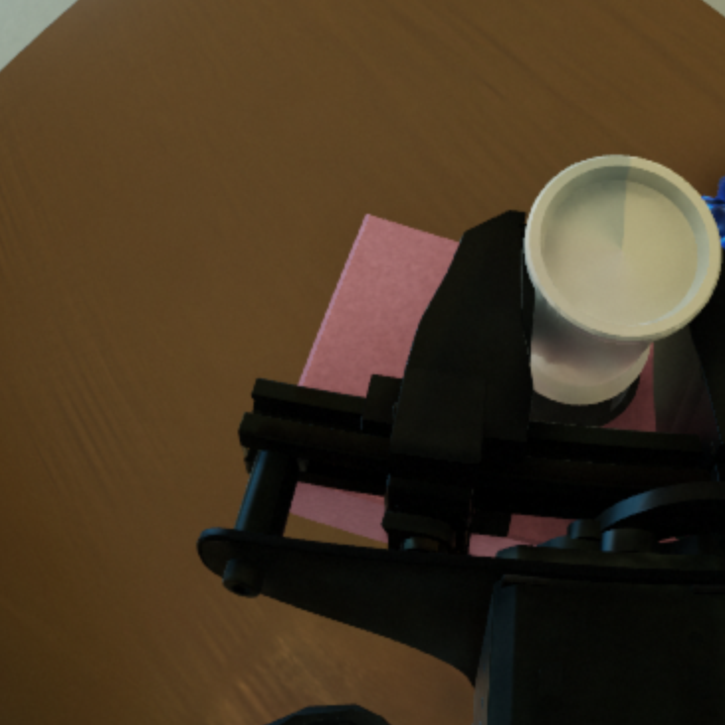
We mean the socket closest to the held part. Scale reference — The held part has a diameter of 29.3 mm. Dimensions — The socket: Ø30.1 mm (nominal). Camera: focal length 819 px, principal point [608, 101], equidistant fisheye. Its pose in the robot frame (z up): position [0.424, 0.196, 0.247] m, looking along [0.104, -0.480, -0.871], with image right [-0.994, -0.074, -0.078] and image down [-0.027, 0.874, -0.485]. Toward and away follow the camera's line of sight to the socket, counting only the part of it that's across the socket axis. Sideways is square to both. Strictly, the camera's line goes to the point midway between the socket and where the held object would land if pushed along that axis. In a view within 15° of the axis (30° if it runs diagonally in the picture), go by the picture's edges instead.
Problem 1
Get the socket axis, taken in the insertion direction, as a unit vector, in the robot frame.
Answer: [0.32, 0.31, -0.89]
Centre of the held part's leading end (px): [577, 333]
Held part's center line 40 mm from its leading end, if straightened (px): [638, 214]
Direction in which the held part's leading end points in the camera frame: [-0.18, 0.52, 0.84]
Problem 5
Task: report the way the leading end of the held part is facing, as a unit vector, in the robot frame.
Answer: [0.25, 0.07, -0.97]
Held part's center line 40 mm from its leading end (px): [614, 265]
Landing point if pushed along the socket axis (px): [565, 356]
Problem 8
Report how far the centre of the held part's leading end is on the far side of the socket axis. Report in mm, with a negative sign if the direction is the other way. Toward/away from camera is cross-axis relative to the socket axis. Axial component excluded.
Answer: 1
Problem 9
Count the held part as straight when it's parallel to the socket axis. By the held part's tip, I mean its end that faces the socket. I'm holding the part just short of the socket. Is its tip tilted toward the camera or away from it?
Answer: Away from the camera.
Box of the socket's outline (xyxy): [491, 296, 632, 423]
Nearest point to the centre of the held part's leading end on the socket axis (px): [575, 334]
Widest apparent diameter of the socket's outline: 144 px
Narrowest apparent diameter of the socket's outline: 122 px
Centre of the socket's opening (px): [563, 357]
